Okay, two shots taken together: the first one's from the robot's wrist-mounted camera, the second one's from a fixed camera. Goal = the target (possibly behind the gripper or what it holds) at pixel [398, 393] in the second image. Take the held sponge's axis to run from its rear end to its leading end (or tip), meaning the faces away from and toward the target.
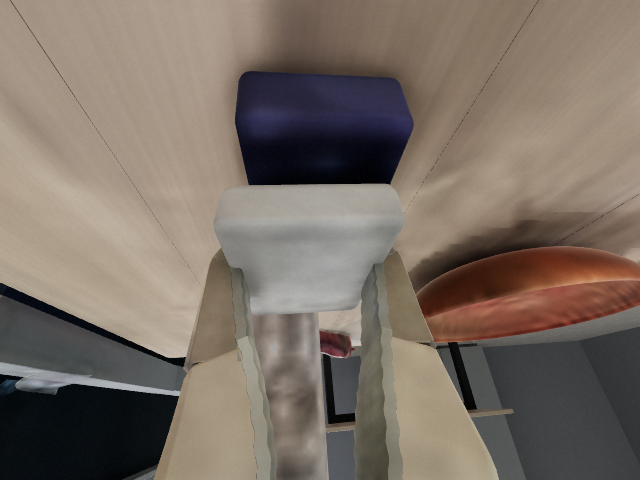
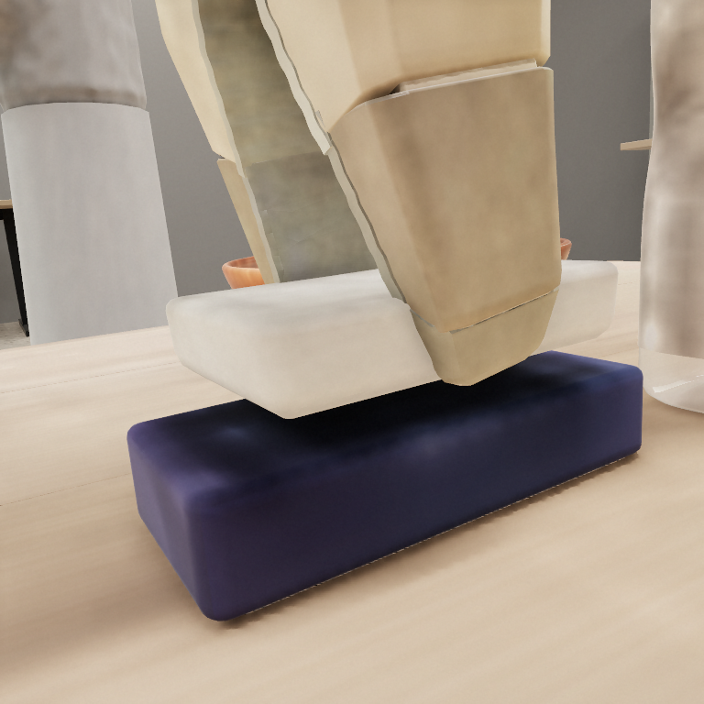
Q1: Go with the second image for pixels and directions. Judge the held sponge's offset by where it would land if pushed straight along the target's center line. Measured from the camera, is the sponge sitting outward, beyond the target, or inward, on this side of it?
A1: Inward
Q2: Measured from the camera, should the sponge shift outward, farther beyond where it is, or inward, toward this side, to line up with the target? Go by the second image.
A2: Outward
